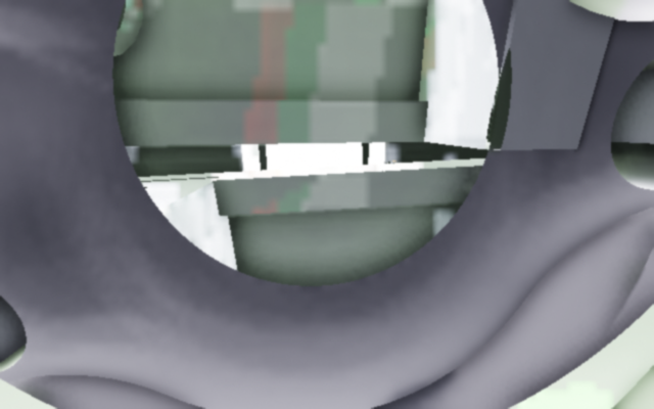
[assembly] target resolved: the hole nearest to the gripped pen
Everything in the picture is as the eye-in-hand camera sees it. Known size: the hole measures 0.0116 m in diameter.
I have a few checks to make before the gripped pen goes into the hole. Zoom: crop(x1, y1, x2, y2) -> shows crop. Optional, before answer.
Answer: crop(250, 90, 360, 200)
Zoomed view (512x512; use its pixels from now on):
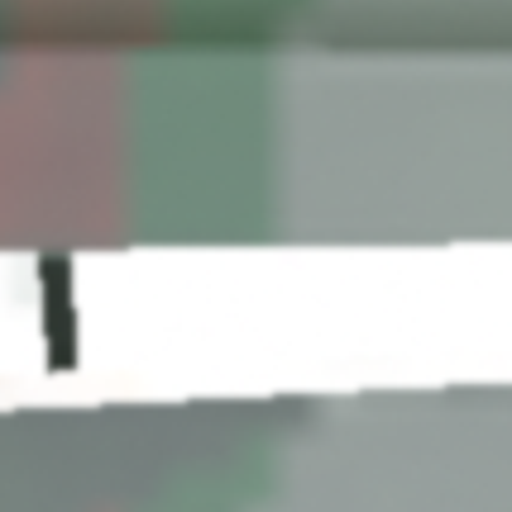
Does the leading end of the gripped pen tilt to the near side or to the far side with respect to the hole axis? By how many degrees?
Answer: Far side, 8.1°
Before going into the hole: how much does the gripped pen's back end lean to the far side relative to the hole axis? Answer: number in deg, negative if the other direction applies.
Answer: -8.1
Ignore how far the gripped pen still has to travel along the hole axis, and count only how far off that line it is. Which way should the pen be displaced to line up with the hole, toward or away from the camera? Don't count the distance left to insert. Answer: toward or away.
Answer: away
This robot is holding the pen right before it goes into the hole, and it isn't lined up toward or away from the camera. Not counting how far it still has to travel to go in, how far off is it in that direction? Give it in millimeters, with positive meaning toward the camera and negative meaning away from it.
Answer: +4.3 mm
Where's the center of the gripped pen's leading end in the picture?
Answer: (289, 251)
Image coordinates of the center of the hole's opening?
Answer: (364, 236)
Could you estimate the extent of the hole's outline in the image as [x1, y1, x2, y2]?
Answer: [317, 210, 411, 260]
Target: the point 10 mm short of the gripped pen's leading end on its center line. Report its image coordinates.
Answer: (292, 320)
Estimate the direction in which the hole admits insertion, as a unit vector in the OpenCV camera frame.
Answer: [-0.06, -0.95, 0.29]
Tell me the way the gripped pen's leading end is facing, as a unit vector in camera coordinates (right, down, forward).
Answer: [-0.07, -0.90, 0.42]
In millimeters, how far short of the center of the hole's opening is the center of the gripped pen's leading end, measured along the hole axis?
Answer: 4.1 mm
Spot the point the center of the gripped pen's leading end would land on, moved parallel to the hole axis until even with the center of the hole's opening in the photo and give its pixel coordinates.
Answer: (287, 221)
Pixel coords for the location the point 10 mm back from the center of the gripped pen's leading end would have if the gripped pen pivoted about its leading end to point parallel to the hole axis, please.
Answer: (292, 327)
